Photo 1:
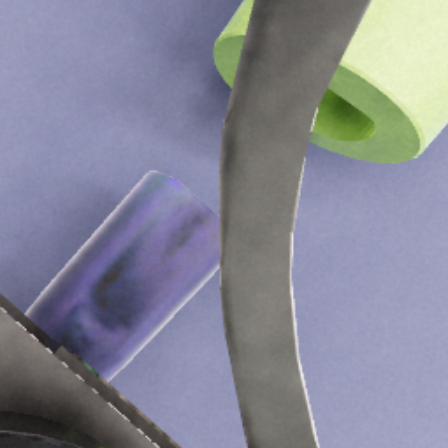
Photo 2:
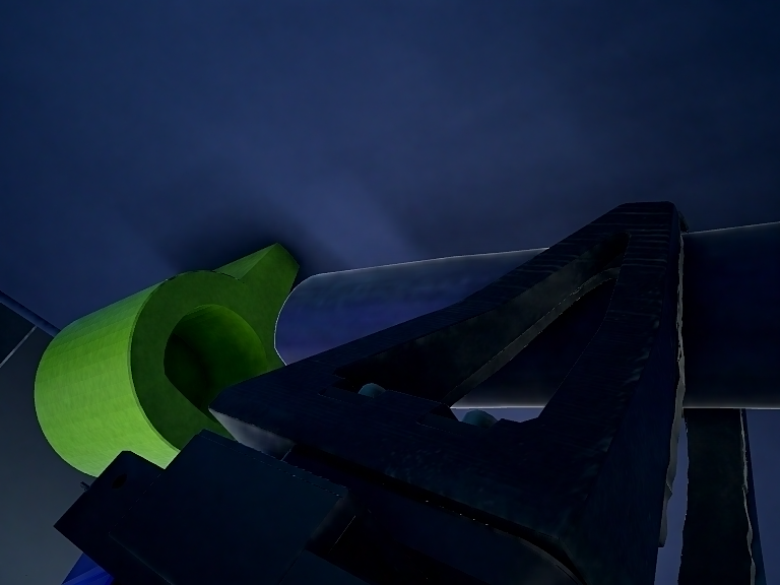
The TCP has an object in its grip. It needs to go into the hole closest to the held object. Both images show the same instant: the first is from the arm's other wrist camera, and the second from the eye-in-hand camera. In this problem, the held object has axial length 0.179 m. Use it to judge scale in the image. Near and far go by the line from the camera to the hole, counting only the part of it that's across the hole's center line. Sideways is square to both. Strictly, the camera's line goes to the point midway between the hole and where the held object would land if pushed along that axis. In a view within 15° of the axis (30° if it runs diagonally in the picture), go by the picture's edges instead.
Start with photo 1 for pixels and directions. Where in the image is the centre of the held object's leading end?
[193, 207]
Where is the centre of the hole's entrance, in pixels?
[306, 103]
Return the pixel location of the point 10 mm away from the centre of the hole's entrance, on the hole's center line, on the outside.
[278, 139]
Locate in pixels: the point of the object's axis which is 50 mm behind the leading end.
[75, 336]
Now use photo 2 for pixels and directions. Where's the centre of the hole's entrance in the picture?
[218, 364]
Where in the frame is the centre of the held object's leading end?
[321, 339]
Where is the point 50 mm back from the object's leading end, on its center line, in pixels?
[479, 331]
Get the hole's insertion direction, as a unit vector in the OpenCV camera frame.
[-0.72, 0.23, 0.66]
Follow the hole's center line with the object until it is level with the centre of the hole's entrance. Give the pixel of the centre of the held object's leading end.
[242, 362]
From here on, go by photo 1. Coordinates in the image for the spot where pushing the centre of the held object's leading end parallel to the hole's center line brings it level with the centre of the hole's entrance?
[277, 94]
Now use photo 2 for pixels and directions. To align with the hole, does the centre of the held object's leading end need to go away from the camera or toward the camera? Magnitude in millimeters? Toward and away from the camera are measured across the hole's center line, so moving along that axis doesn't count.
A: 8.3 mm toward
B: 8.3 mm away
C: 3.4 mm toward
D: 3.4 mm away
A
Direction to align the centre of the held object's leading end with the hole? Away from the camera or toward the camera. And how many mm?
toward, 8.3 mm
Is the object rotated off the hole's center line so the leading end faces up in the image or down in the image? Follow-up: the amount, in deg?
up, 9°
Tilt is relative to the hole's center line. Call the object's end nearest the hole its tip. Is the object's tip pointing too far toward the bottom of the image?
No
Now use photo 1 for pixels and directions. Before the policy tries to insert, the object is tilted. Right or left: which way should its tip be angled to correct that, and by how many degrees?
Left, 6 degrees
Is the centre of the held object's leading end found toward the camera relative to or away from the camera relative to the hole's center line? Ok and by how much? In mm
away, 4.6 mm
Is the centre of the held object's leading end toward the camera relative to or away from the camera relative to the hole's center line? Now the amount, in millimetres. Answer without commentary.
away, 4.6 mm
